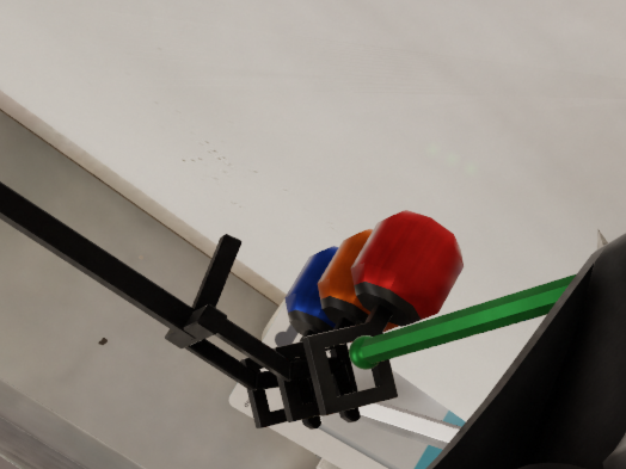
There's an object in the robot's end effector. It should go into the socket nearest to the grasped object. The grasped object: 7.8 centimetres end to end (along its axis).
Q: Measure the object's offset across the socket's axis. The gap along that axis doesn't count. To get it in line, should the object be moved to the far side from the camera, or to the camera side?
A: To the far side from the camera, 5 mm.
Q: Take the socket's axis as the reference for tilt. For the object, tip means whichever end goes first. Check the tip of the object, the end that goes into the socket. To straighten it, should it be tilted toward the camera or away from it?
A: Away from it
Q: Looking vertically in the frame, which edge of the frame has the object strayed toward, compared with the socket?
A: The top edge
